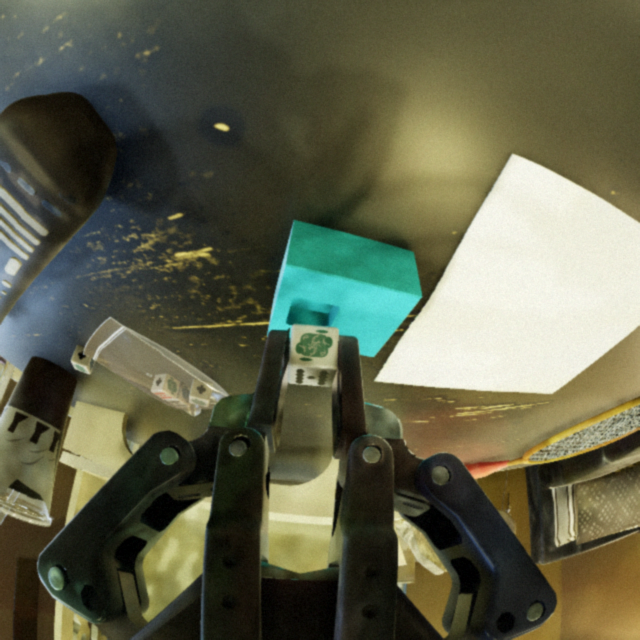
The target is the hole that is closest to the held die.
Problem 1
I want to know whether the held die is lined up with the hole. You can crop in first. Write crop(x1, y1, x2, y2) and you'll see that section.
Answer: crop(230, 250, 370, 390)
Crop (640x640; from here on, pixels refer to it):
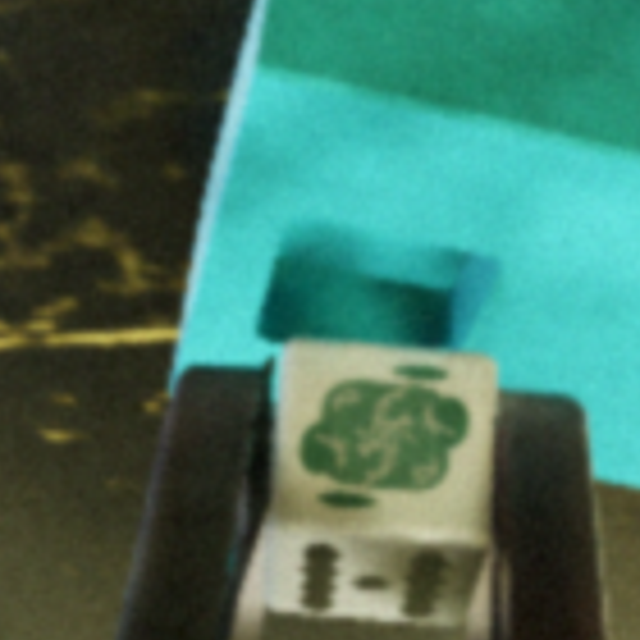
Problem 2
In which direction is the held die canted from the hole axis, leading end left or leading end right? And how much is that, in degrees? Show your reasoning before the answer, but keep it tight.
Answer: Leading end at [384, 392]
10 mm back along its center line: [377, 508]
If it were straight, that would be at [375, 505]
The difference has a component of 2.2 px right
At about 13.5 px/mm, that's 2.2 / 13.5 = 0.2 mm
Its back end leans asin(0.2 / 10) = 1° that way, so its leading end points left
Answer: Left, 1 degree
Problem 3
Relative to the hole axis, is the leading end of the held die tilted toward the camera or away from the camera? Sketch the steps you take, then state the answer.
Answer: If it were straight, the held die would be seen about 57° from end-on
It's seen about 60° from end-on
Its back end leans 60 - 57 = 3° away from the camera, so its leading end points toward the camera
Answer: Toward
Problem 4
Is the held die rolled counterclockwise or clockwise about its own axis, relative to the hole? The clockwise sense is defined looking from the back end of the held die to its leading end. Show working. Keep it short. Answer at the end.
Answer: Across its leading end, its midline runs from [281, 383] to [487, 401]
Matched to the hole, that would run from [283, 374] to [483, 409]
So it's rolled about 9° counterclockwise
Answer: Counterclockwise
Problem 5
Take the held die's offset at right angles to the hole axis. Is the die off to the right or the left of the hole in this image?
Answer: The right
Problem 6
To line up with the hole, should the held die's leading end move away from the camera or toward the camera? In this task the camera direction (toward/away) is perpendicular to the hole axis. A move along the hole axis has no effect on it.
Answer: Away
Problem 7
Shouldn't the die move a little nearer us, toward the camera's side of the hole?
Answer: No
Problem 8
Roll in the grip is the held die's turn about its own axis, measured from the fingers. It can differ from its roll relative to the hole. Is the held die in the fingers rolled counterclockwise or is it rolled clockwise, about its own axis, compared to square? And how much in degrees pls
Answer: Clockwise, 1 degree
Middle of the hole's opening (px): [373, 300]
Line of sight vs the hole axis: 53 degrees
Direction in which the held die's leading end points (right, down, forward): [0.04, -0.84, 0.55]
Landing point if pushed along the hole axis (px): [393, 279]
